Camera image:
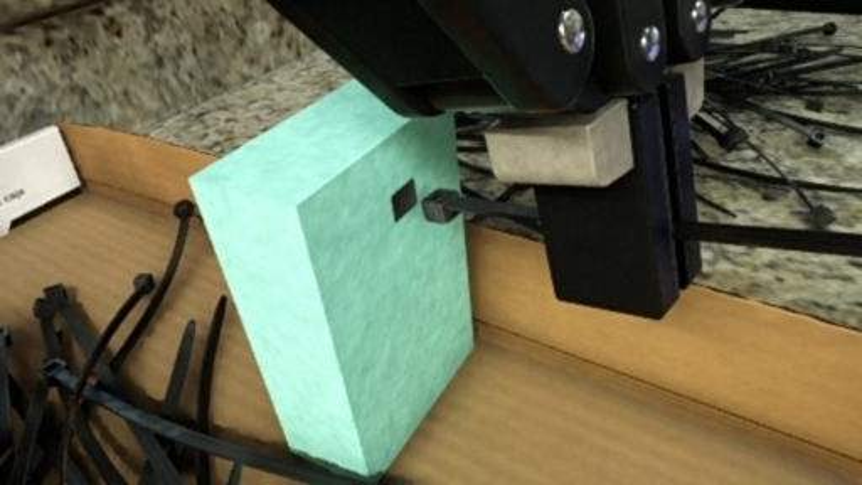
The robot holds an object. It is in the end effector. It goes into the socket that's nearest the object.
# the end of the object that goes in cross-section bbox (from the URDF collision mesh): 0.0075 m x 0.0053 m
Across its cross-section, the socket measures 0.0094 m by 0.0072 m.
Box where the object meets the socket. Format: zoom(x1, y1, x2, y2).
zoom(370, 120, 580, 330)
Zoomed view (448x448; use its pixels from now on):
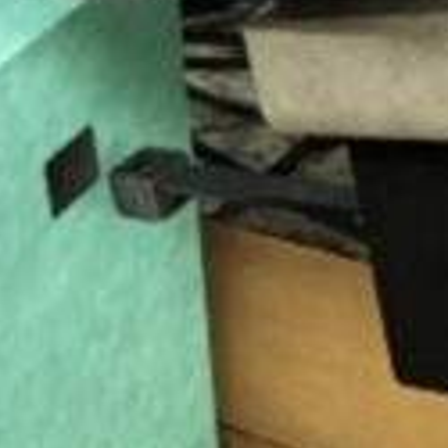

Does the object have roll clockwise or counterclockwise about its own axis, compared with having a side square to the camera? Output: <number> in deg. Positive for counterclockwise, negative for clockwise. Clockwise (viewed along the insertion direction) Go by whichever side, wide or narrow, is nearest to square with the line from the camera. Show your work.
Across its leading end, its midline runs from (120, 158) to (132, 199)
Square to the camera, that would run from (129, 155) to (123, 202)
So it's rolled about 34° counterclockwise
So: 34

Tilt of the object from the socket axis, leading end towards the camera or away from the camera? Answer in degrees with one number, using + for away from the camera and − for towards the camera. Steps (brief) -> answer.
If it were straight, the object would be seen about 61° from end-on
It's seen about 47° from end-on
Its tail end leans 61 - 47 = 14° towards the camera, so its leading end points away from the camera
So: 14

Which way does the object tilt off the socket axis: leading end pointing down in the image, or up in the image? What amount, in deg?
4 degrees down

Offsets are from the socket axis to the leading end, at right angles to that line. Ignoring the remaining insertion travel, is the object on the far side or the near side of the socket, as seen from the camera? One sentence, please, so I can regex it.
It is on the near side.
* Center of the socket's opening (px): (72, 171)
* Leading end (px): (126, 179)
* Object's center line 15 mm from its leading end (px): (235, 193)
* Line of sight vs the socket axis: 59 degrees
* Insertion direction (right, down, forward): [-0.85, -0.23, 0.47]
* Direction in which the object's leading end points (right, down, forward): [-0.73, -0.14, 0.67]
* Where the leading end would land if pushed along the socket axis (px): (64, 164)
